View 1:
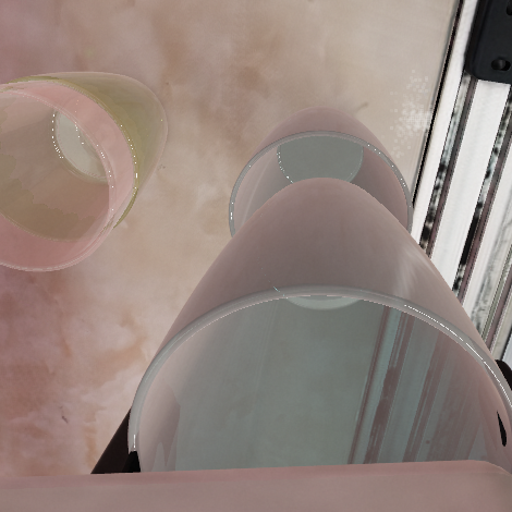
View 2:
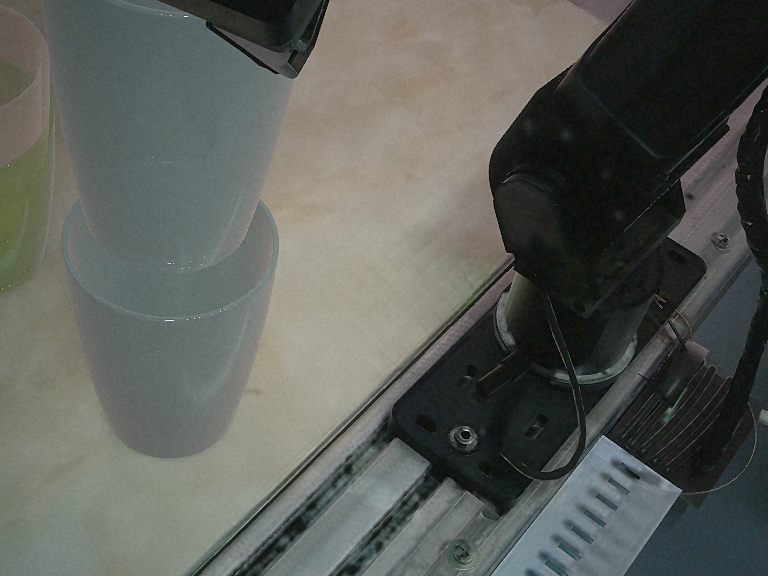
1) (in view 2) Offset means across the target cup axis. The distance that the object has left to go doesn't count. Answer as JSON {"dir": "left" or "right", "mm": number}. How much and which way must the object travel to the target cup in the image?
{"dir": "right", "mm": 1}

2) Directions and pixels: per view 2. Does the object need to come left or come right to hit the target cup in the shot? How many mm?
Right, 1 mm

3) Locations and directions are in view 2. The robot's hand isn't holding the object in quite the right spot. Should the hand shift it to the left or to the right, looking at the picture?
It should shift it to the right.

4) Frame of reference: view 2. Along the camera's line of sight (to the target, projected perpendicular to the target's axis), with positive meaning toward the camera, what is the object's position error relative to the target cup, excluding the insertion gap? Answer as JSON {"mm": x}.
{"mm": 4}

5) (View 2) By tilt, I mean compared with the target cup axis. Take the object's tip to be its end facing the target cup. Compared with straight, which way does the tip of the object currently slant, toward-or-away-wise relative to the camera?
Toward the camera

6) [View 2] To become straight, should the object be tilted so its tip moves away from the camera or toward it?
It should be tilted so its tip moves away from the camera.

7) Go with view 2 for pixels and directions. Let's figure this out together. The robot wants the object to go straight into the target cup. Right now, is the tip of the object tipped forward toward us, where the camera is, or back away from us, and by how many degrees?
Forward toward us, 2.4 degrees.

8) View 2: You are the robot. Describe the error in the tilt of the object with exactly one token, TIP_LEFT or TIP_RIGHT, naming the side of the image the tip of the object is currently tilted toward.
TIP_LEFT

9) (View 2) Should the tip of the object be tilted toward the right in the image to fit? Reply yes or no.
yes
